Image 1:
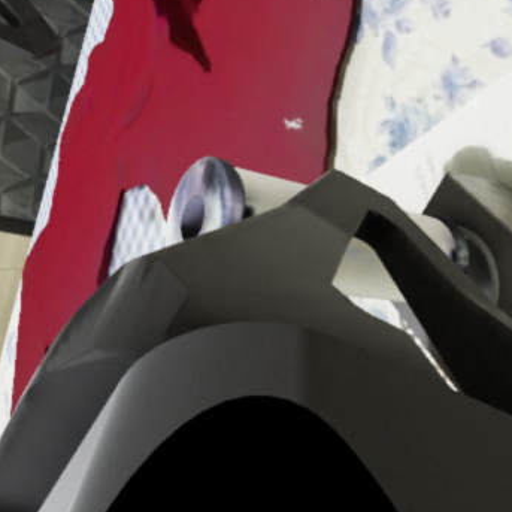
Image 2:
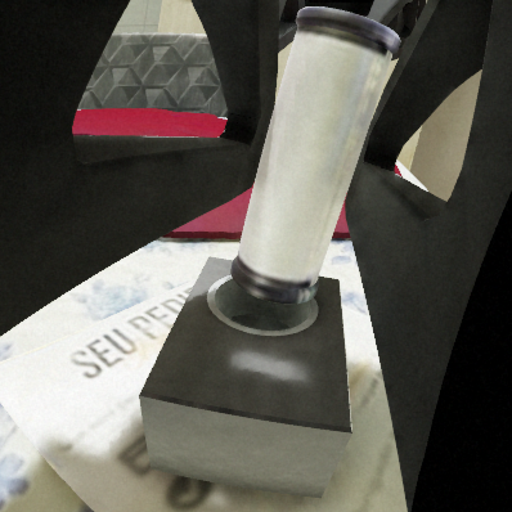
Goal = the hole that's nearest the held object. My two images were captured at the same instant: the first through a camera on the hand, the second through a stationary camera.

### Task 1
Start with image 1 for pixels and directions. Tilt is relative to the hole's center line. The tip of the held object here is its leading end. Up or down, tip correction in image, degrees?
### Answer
Up 6°

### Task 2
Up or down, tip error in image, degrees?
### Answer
Down 6°

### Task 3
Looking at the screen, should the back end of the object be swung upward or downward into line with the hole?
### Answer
downward

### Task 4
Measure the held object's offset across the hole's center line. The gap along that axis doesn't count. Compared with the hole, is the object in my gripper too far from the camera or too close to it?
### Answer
It's too far from the camera.

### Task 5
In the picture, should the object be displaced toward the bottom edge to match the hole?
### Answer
Yes
